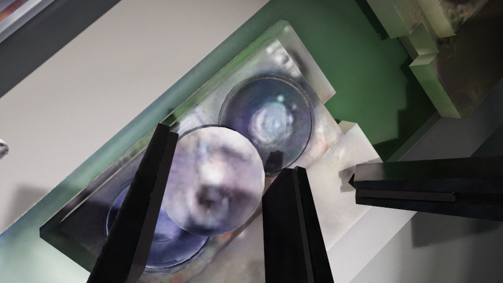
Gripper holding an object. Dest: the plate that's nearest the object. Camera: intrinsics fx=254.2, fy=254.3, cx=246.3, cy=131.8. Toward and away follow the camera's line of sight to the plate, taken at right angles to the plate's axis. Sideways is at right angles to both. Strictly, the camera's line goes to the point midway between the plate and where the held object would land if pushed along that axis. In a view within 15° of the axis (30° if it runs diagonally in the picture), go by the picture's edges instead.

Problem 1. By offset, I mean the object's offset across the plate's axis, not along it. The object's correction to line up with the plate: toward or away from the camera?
Away

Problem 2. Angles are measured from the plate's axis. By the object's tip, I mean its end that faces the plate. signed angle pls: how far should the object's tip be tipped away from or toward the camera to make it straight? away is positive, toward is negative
-9°

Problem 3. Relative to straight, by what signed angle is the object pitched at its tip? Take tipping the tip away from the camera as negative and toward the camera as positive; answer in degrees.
-9°

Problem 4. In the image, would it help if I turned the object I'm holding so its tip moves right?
Yes

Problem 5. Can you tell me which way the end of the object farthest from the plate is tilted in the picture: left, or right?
Right

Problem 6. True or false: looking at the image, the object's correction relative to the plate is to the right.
True

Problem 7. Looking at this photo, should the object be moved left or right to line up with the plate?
It should be moved right.

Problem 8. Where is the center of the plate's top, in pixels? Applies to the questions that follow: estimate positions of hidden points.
(218, 175)

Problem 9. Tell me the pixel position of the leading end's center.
(215, 180)

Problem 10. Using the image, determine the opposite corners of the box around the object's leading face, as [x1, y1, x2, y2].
[158, 126, 264, 236]

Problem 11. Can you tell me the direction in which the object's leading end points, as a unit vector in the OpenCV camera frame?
[-0.37, 0.07, 0.93]

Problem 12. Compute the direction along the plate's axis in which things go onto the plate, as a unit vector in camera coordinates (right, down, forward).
[-0.26, -0.16, 0.95]

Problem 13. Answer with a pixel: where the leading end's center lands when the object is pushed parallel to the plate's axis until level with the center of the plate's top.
(211, 171)
